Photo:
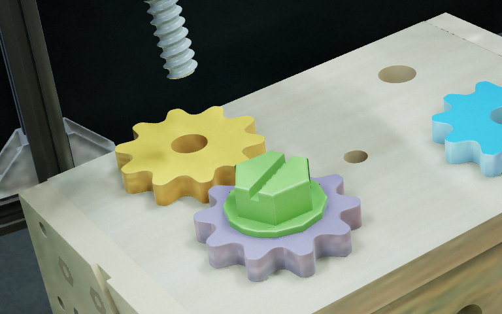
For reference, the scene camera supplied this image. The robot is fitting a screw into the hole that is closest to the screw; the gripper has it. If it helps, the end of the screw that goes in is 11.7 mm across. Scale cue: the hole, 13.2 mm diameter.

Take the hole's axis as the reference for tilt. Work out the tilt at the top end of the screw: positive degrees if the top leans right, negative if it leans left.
-7°
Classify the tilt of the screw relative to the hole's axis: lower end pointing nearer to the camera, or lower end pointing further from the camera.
nearer
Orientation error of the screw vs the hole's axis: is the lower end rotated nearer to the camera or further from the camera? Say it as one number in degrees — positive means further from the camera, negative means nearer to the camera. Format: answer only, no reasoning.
-9
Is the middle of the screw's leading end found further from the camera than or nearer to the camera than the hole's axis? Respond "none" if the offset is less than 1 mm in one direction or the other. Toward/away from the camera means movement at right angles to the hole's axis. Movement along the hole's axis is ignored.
nearer
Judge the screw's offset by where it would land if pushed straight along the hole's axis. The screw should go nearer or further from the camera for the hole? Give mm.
Further, 3.1 mm.
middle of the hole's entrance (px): [189, 143]
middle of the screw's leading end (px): [182, 74]
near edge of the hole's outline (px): [190, 152]
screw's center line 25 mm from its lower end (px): [162, 6]
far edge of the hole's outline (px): [187, 133]
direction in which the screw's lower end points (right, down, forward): [0.24, 0.89, 0.38]
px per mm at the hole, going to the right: 2.8
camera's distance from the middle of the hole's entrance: 42.1 cm
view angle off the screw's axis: 72°
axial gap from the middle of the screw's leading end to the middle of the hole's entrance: 29.3 mm
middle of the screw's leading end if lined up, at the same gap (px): [177, 71]
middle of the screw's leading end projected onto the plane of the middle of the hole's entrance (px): [193, 146]
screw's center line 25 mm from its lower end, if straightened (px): [172, 8]
